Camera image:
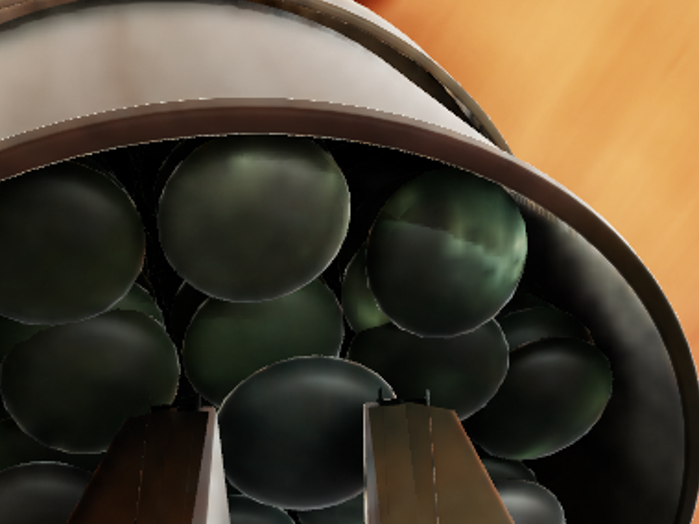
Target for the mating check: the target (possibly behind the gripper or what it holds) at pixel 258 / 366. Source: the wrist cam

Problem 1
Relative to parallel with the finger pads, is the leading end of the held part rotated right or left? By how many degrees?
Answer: 7° left

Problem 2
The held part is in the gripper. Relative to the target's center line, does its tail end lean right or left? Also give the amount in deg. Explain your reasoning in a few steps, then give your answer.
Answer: Leading end at (306, 423)
10 mm back along its center line: (318, 486)
If it were straight, that would be at (327, 483)
The difference has a component of 9.9 px left
At about 9.54 px/mm, that's 9.9 / 9.54 = 1.0 mm
Its tail end leans asin(1.0 / 10) = 6° that way, so its leading end points right
Answer: 6° left

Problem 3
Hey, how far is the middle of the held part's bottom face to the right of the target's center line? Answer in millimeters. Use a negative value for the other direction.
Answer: 3.3

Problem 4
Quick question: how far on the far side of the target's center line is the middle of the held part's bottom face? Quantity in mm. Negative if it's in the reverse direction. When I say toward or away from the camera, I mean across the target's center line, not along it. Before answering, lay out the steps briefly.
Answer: Leading end at (306, 423), target at (258, 366)
Gap along the axis ≈ 15.6 mm
Pushed straight on, it lands at (278, 342)
Its miss has a component of 16.6 px to the near side
Scale that way ≈ 6.53 px/mm
Offset = 16.6 / 6.53 = 2.5 mm
Answer: -2.5

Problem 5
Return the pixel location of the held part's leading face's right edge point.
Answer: (398, 399)

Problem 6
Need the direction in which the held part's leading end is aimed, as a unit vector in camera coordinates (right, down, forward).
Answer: [-0.15, -0.62, 0.77]
